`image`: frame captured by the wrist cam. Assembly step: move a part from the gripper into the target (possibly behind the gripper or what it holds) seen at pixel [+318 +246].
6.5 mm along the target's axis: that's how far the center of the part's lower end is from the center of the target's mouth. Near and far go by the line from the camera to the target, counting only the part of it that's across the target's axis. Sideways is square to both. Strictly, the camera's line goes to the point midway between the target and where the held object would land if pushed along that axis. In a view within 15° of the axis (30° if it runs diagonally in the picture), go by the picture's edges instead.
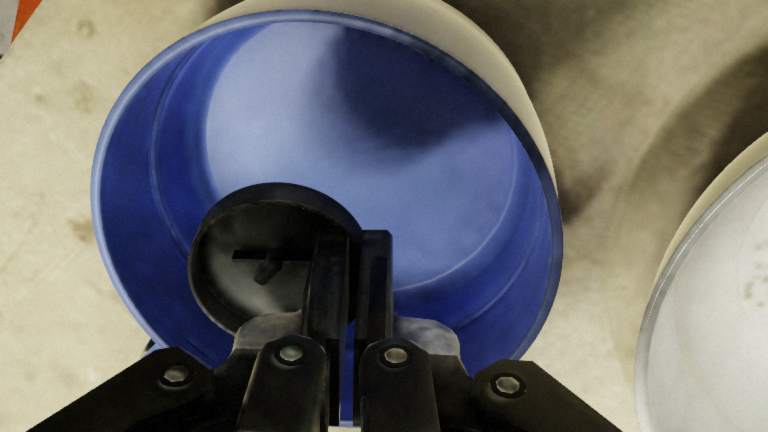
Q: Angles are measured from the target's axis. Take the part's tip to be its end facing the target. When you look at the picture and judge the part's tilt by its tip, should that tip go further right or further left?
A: The tip should go further right.
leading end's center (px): (282, 256)
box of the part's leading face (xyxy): [194, 180, 370, 325]
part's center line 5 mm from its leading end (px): (280, 270)
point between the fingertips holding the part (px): (353, 264)
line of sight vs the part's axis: 35°
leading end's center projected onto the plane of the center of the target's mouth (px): (289, 241)
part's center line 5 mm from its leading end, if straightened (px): (276, 269)
